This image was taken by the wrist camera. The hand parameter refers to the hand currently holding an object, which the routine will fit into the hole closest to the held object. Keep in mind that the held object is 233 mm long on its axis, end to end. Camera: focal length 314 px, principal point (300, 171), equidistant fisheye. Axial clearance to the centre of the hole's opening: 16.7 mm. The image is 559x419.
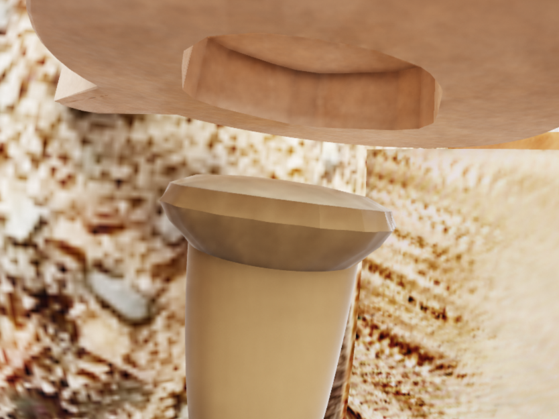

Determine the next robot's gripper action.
Shift the object 3.3 mm right and 4.1 mm towards the camera. Then push it straight in.
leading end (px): (282, 179)
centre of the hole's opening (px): (309, 100)
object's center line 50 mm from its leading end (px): (257, 386)
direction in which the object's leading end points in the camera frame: [0.13, -0.99, 0.08]
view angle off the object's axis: 87 degrees
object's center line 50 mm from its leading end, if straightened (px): (258, 383)
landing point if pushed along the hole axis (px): (293, 103)
